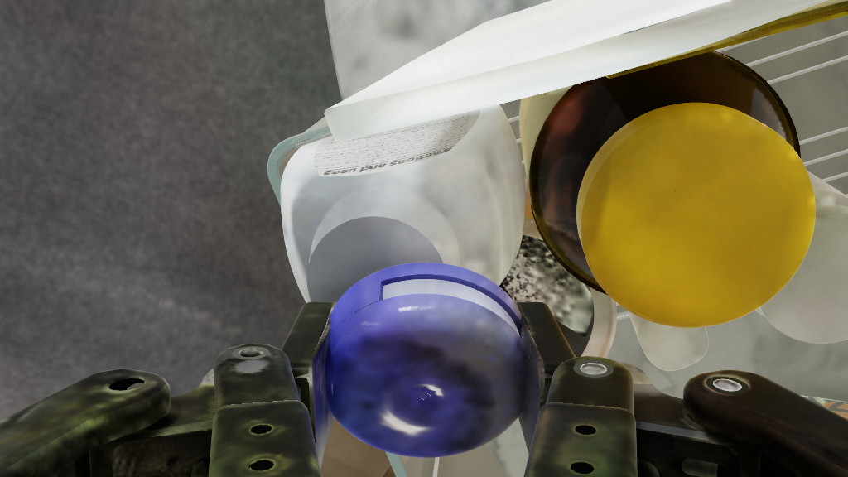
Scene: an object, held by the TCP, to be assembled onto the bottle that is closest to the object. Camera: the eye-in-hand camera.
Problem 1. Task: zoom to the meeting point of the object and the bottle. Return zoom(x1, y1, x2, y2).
zoom(170, 87, 560, 477)
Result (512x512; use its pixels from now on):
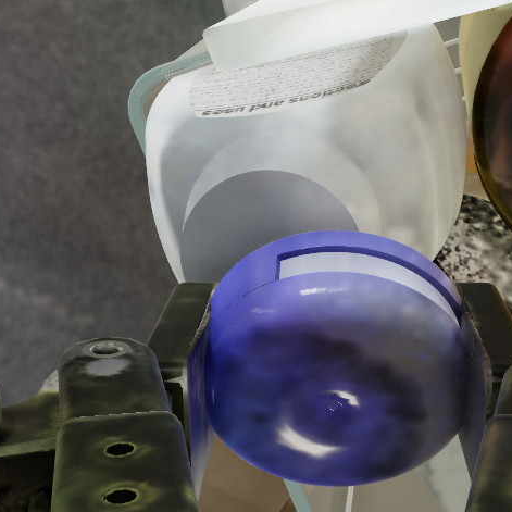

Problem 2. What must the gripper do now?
Swing the object's back end 8 degrees left and 15 degrees to the near side, pivoting on its leading end. Shift the object 13 mm left and 4 mm to the near side. Then guide it straight on.

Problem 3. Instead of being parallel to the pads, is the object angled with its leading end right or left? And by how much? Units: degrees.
right, 1 degree

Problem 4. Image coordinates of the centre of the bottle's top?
[271, 259]

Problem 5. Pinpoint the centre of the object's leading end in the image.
[336, 332]

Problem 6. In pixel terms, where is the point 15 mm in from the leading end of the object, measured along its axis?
[335, 405]

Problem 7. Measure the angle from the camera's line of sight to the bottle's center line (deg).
24 degrees

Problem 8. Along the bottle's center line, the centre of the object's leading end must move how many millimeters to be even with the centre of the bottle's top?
12 mm

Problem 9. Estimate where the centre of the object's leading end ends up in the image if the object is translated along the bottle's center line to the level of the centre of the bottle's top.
[342, 300]
